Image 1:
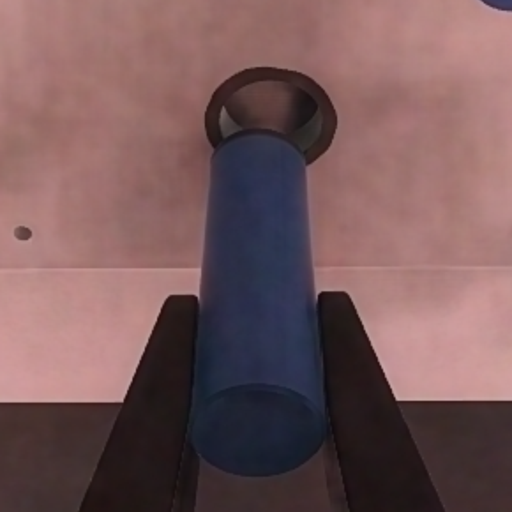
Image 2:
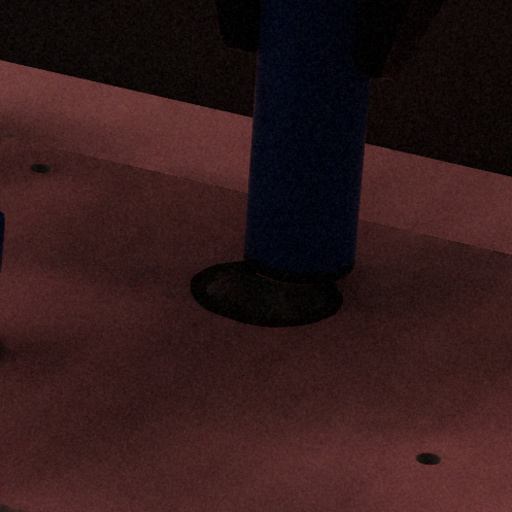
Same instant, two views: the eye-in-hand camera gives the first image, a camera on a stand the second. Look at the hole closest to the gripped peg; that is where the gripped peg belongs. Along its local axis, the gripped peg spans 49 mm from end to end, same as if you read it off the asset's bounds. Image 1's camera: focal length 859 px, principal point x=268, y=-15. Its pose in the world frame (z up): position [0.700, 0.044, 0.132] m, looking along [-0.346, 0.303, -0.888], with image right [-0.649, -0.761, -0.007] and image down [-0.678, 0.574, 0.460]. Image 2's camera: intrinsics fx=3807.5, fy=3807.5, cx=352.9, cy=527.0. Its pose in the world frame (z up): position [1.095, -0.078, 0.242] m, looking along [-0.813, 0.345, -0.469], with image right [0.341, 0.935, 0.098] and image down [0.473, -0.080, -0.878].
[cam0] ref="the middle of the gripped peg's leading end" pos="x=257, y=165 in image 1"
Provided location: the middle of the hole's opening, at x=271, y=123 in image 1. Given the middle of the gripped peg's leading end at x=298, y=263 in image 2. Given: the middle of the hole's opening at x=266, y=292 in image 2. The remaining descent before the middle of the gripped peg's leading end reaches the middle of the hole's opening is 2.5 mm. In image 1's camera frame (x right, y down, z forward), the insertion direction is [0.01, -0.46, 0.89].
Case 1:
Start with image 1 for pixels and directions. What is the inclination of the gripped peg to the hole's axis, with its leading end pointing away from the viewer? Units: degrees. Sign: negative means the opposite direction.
1.3
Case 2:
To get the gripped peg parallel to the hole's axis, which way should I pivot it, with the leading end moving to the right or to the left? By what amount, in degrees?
0.8° right
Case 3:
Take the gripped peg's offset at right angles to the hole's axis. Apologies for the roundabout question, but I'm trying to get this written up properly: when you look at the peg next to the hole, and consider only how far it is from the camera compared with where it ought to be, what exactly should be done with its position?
Move it closer to the camera
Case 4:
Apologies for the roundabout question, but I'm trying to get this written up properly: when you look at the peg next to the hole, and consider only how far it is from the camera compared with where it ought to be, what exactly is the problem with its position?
It's too far from the camera
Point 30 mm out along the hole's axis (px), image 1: x=270, y=257
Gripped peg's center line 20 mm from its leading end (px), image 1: x=257, y=251
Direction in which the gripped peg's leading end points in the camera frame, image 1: [-0.01, -0.44, 0.90]
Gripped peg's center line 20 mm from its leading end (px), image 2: x=308, y=134
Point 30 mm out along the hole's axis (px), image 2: x=284, y=96
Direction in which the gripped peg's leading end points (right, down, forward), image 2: [-0.08, 0.87, 0.49]
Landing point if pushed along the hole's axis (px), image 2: x=297, y=278
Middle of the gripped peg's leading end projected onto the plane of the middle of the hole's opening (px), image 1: x=258, y=156
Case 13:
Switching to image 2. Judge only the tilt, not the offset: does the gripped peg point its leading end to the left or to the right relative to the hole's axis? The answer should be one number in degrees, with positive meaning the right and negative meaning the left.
1.2
